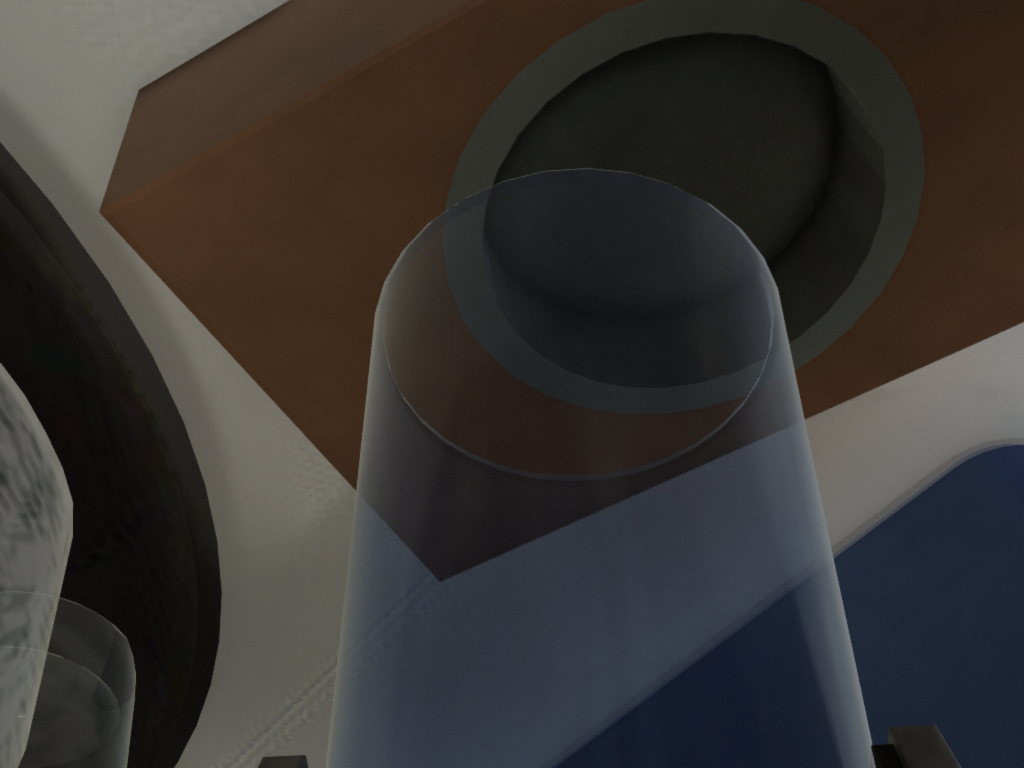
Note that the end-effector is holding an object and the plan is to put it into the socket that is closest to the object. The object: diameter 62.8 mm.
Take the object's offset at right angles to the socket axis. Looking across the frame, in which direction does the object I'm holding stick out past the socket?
To the left.
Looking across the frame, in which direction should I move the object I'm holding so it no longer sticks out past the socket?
To the right.
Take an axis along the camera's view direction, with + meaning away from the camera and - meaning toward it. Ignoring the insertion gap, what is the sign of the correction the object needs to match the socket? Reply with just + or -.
-
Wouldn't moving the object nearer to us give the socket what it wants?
Yes
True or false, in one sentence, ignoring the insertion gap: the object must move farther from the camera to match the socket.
False, it must not move farther from the camera.
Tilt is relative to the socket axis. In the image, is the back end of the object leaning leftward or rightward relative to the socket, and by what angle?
Leftward, 7.8°
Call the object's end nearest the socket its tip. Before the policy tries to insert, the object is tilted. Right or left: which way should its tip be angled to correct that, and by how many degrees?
Left, 7.8 degrees
